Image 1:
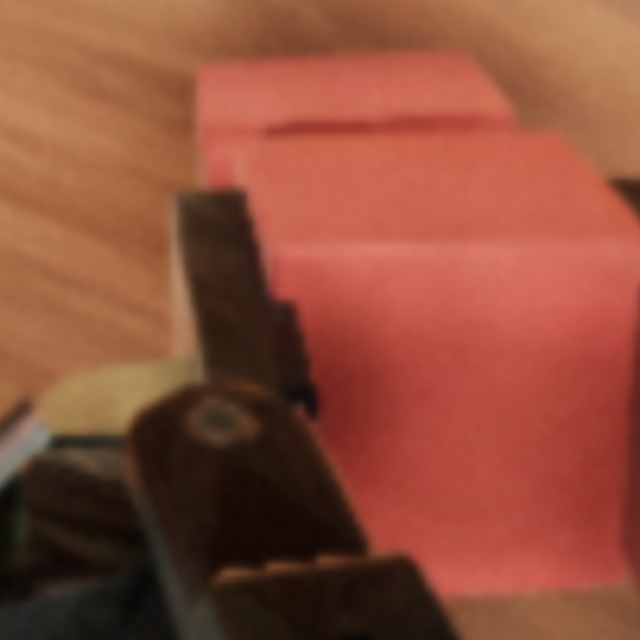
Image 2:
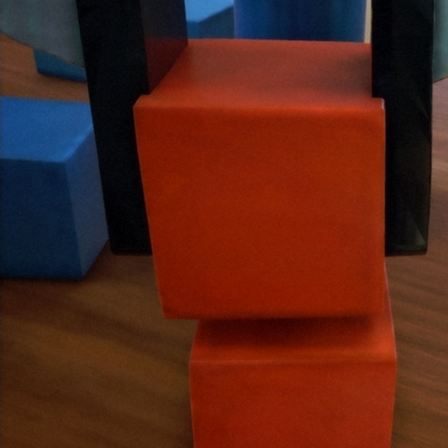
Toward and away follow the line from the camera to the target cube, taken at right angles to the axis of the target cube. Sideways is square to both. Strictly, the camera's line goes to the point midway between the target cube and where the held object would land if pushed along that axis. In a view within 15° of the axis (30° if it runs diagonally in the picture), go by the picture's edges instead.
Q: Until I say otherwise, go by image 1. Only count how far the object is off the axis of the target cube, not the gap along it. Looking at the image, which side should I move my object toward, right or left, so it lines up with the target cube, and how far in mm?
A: Left, 2 mm

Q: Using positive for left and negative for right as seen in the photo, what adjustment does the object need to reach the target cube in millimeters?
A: +2 mm

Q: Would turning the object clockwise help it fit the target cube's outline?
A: No.

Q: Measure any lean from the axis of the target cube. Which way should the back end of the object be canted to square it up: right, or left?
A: It should be canted left.

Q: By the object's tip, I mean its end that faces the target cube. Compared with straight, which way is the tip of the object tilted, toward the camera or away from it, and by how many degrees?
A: Toward the camera, 3.6°

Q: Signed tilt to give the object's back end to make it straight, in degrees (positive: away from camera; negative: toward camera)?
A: -3.6°

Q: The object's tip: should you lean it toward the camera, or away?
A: away
